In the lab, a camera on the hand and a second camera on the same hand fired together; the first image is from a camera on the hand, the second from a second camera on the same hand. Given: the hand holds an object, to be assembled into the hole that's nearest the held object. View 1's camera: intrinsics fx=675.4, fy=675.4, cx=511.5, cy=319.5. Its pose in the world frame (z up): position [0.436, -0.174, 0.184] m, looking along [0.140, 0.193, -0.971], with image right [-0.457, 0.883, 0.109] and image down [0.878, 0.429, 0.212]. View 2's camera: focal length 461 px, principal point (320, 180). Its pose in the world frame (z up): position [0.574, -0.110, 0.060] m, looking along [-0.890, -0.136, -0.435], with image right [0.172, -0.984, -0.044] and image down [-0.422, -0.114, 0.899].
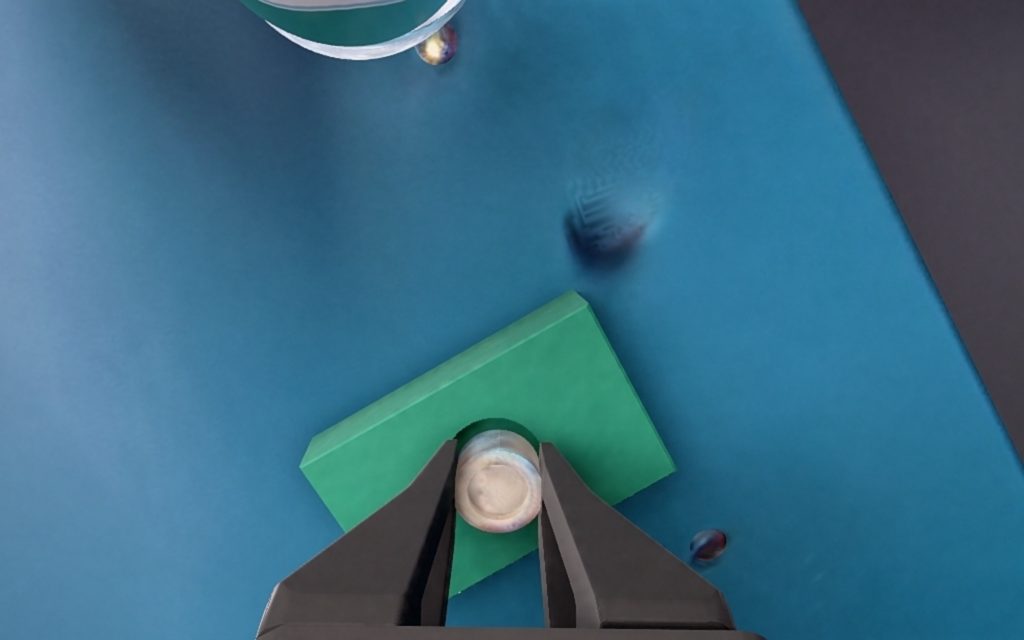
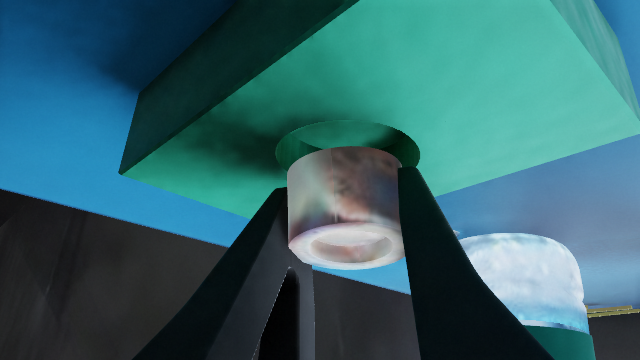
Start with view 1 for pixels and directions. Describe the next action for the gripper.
Swing the object's rear end 4.7° right, pivoting on its leading end. Then slide it straight in.
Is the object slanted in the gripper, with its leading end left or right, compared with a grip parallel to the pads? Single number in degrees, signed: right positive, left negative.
-0.3
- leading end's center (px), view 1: (498, 468)
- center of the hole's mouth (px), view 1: (494, 466)
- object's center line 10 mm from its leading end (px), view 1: (498, 486)
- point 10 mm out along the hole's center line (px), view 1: (498, 483)
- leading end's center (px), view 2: (344, 175)
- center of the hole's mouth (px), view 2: (346, 159)
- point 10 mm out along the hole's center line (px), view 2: (345, 207)
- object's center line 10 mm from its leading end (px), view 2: (347, 224)
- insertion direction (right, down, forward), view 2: [0.04, -0.90, 0.44]
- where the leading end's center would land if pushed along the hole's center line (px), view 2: (344, 161)
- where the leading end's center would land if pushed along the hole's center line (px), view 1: (497, 463)
